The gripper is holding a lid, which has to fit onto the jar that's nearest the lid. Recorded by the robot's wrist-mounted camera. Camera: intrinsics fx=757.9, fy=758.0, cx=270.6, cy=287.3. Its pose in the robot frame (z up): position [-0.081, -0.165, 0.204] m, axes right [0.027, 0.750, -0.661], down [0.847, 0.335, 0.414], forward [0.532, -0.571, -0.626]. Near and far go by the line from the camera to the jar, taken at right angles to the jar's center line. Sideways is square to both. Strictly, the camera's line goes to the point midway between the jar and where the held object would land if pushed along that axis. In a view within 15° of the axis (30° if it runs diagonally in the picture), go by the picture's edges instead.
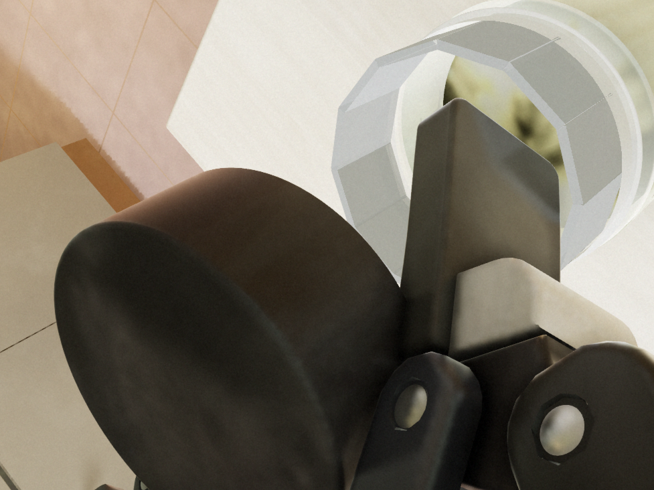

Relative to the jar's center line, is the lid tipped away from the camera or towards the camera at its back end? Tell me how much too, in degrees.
towards, 1°

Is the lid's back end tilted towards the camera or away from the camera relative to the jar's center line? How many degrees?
towards, 1°

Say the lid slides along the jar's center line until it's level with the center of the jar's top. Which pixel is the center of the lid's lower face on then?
(401, 245)

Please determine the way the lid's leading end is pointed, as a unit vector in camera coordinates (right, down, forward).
[0.63, -0.44, 0.64]

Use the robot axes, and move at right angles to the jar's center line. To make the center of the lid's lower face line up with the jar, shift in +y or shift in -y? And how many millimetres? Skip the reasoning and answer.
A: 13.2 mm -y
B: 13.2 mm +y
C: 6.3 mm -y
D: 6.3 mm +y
D

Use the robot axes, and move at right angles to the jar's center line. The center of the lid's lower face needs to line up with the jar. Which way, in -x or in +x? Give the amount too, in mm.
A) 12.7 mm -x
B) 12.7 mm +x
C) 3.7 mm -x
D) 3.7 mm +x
A

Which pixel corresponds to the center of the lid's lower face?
(278, 330)

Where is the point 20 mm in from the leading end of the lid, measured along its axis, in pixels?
(177, 406)

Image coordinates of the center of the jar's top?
(441, 185)

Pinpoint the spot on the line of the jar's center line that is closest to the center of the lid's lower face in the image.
(313, 266)

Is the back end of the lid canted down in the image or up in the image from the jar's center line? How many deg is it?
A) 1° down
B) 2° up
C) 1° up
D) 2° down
D

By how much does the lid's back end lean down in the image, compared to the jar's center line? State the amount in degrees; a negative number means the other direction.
2

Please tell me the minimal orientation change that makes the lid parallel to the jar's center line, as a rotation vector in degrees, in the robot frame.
[2, -1, 0]

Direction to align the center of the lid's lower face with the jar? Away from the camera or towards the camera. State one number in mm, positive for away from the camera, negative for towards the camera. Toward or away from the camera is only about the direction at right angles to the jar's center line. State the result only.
-13.4

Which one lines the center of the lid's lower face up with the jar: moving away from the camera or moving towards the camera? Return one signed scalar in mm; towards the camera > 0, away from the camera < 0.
13.4

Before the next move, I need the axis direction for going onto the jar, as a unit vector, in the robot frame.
[0.00, 0.00, -1.00]
